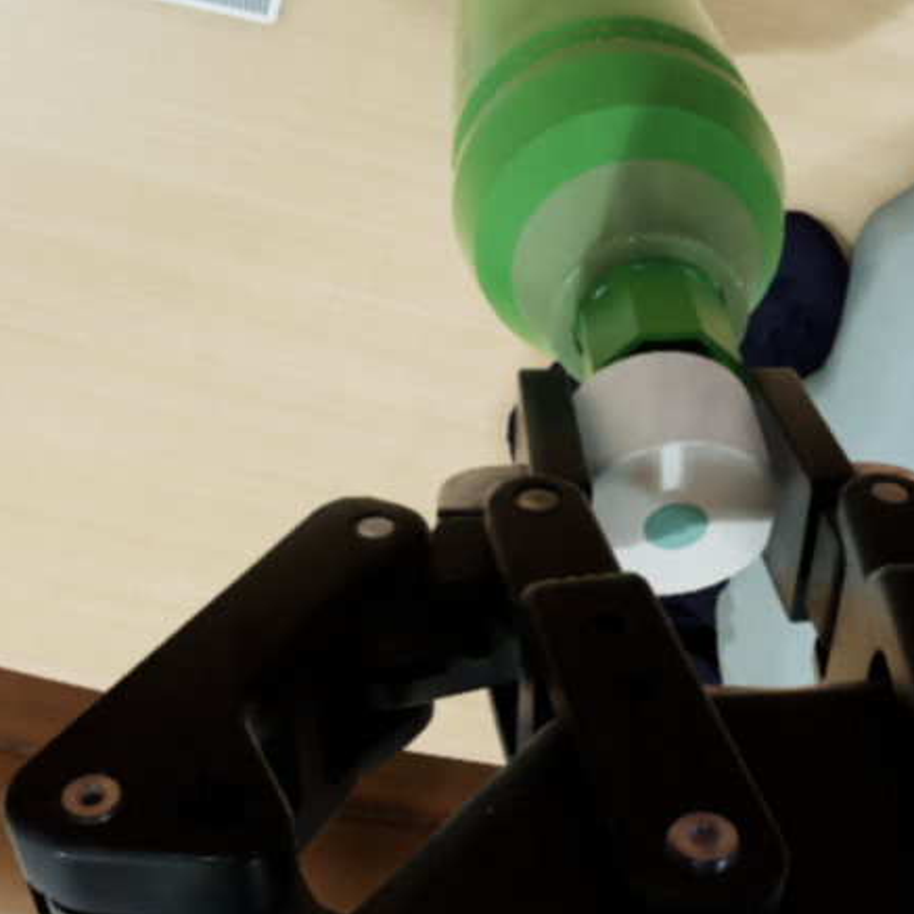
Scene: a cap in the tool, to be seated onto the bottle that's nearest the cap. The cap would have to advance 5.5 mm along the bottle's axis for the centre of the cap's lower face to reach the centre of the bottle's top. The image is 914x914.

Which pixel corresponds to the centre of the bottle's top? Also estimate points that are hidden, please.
[666, 393]

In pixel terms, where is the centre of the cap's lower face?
[655, 428]

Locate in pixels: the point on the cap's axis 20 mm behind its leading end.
[675, 523]

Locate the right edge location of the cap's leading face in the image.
[752, 406]

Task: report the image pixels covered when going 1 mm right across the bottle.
6.5

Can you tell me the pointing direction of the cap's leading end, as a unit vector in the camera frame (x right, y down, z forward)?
[-0.04, -0.62, 0.78]

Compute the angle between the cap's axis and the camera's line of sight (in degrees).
42.0°

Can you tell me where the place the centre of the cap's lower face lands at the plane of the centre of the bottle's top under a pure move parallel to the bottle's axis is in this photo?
[650, 405]

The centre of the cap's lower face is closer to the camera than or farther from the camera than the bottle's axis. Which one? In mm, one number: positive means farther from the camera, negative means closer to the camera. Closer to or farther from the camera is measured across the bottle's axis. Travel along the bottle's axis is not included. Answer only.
+1.6

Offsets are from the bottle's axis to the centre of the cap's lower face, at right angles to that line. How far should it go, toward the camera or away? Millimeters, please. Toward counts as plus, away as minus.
+1.6 mm

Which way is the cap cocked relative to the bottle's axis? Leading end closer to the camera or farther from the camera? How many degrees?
closer, 0.6°

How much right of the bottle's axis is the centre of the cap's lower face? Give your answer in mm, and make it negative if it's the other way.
-2.8
